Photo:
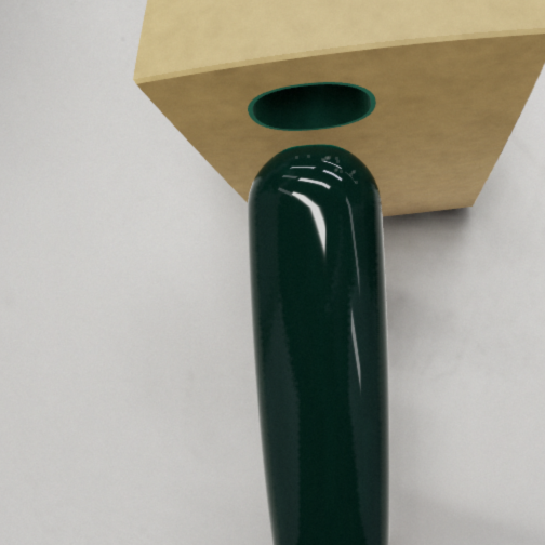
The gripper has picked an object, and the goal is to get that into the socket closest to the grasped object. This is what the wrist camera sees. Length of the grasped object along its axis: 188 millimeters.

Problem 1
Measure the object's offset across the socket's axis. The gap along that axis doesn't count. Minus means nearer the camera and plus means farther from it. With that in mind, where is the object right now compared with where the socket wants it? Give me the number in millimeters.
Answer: -5.8 mm

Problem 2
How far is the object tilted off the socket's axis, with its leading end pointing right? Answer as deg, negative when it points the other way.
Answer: +0.9

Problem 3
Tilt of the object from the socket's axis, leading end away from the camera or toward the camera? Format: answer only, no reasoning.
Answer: Toward
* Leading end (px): (311, 147)
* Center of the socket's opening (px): (311, 108)
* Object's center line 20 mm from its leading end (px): (319, 332)
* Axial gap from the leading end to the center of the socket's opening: 8.1 mm
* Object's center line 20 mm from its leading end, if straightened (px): (322, 333)
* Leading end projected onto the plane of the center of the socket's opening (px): (308, 84)
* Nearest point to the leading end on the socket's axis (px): (315, 167)
